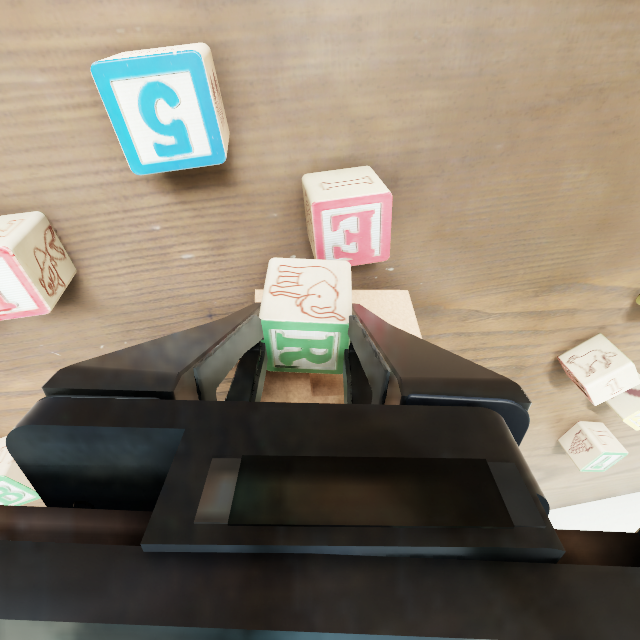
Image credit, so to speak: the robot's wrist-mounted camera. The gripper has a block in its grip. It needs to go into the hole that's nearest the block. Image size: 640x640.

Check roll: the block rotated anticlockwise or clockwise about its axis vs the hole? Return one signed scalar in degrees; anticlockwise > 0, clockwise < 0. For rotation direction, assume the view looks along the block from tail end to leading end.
-9

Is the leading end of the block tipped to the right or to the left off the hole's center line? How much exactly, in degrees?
9 degrees right

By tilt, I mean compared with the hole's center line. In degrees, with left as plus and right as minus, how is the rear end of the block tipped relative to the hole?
+9°

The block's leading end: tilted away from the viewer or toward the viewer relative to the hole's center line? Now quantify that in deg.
5 degrees toward

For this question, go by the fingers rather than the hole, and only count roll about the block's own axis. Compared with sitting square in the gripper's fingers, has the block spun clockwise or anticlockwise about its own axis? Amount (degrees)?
0 degrees

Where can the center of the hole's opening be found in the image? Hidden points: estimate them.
[344, 360]

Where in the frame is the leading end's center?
[307, 341]

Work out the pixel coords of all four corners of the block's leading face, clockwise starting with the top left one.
[274, 311], [344, 314], [344, 375], [265, 371]

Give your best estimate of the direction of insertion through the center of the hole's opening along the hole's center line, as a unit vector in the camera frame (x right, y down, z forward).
[-0.15, 0.54, 0.83]

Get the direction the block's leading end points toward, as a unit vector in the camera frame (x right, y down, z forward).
[-0.03, 0.64, 0.77]

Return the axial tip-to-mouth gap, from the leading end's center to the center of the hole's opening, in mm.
10

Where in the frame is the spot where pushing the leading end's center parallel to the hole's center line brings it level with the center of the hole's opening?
[304, 352]

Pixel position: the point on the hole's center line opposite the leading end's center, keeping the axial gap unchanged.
[349, 349]

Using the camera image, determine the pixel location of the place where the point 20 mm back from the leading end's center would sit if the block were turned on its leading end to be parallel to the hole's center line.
[314, 313]

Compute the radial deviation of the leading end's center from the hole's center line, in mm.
17
